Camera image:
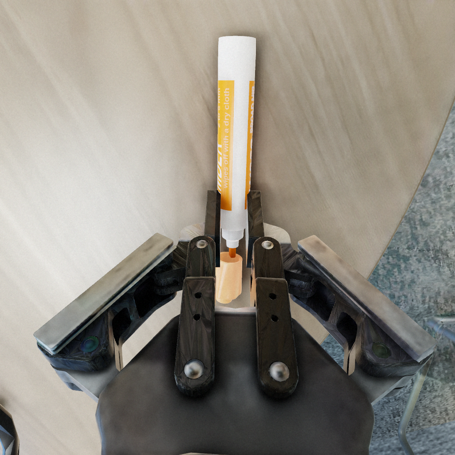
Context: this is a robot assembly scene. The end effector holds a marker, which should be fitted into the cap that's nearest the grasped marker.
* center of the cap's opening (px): (228, 257)
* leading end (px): (232, 256)
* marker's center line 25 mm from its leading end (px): (233, 216)
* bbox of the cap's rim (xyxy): [218, 252, 239, 262]
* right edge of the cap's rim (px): (240, 258)
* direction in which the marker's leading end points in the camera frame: [-0.01, 0.92, 0.39]
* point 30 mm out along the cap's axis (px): (234, 208)
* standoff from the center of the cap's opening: 0.6 mm
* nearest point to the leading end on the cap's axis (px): (229, 256)
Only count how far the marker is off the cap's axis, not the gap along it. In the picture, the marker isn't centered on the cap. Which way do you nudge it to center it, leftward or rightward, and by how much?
Leftward, 1.8 mm
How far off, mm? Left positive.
-1.8 mm
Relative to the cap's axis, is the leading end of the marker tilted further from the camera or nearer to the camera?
further
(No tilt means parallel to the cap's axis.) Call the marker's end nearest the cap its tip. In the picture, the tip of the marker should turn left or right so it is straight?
left
